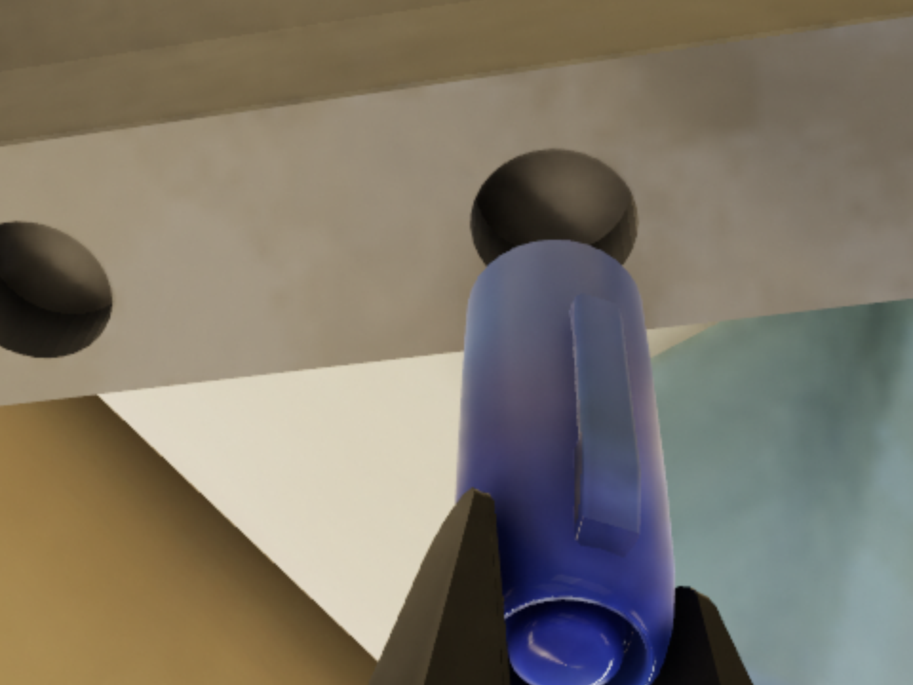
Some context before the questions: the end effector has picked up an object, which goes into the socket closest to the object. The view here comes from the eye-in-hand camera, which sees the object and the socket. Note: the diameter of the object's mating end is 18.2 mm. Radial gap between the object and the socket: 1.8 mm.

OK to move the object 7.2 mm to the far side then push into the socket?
Yes. It's already straight, so go ahead.

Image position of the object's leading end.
(554, 312)

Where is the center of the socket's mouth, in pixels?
(554, 224)

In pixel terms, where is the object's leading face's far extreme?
(557, 384)

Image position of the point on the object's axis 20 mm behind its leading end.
(559, 438)

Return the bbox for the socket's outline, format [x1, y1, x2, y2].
[470, 148, 638, 296]

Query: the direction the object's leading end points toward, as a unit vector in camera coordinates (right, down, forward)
[0.04, -0.41, 0.91]

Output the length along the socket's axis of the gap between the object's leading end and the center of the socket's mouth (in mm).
31.3

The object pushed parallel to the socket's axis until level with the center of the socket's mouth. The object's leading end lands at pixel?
(549, 175)

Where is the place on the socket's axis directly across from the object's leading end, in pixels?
(559, 369)

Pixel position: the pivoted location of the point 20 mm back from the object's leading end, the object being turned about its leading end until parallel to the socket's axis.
(559, 437)
